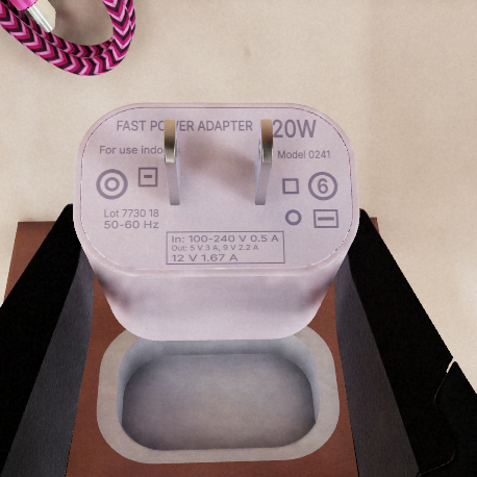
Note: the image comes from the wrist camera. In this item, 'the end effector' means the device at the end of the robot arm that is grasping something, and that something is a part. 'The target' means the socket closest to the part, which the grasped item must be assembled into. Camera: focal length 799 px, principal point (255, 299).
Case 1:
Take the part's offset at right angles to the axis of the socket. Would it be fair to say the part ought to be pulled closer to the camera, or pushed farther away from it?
pulled

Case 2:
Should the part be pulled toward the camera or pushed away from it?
pulled

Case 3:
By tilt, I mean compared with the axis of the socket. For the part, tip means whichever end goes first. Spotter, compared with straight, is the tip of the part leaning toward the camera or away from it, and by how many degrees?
Away from the camera, 23°
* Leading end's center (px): (215, 272)
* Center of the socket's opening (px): (218, 385)
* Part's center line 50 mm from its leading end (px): (217, 165)
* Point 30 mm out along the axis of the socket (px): (217, 309)
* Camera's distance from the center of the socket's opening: 19.3 cm
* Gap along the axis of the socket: 40 mm
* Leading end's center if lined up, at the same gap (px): (217, 280)
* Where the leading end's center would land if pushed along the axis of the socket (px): (217, 378)
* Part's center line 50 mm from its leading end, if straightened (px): (213, 61)
